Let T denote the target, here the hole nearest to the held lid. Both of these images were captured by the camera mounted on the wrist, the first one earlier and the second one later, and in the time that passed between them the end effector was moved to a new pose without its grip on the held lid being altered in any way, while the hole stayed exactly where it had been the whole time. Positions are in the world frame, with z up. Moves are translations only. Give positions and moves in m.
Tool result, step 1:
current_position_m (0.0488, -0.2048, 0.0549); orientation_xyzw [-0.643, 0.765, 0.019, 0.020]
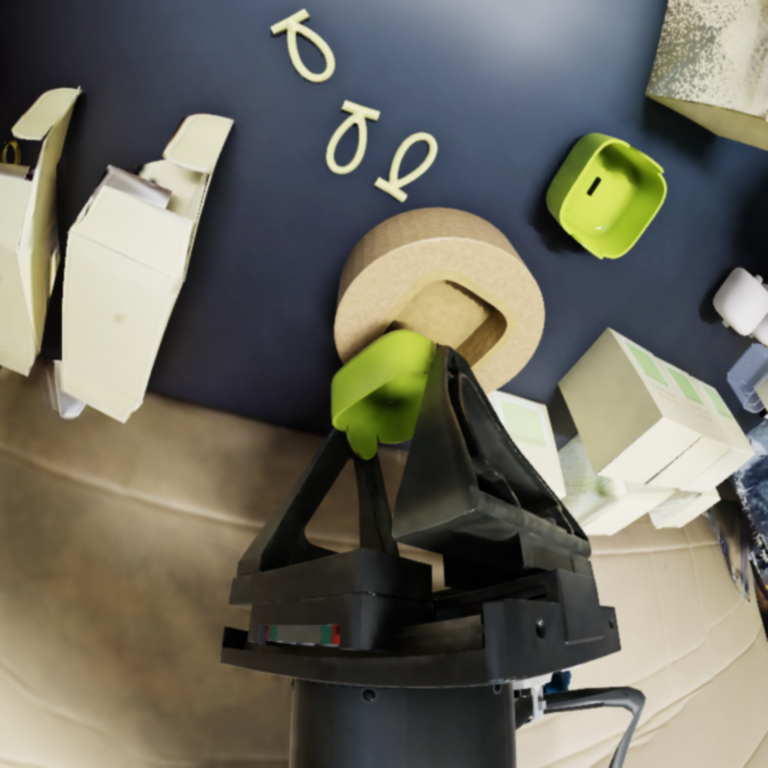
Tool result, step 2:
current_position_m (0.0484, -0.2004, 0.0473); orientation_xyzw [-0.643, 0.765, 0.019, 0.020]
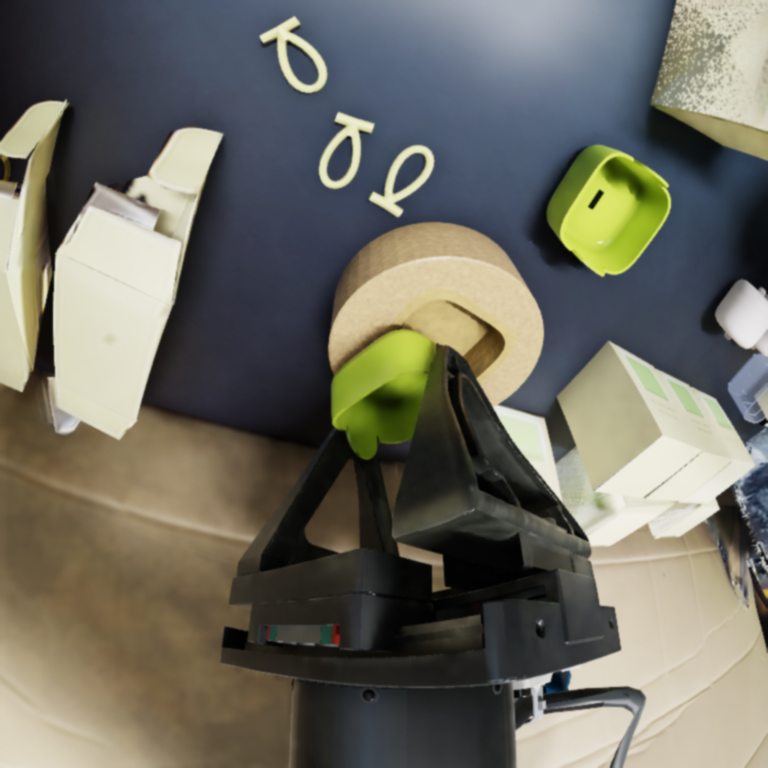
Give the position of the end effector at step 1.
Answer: (0.0488, -0.2048, 0.0549)

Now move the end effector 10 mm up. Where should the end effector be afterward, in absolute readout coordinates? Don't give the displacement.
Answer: (0.0484, -0.2004, 0.0573)
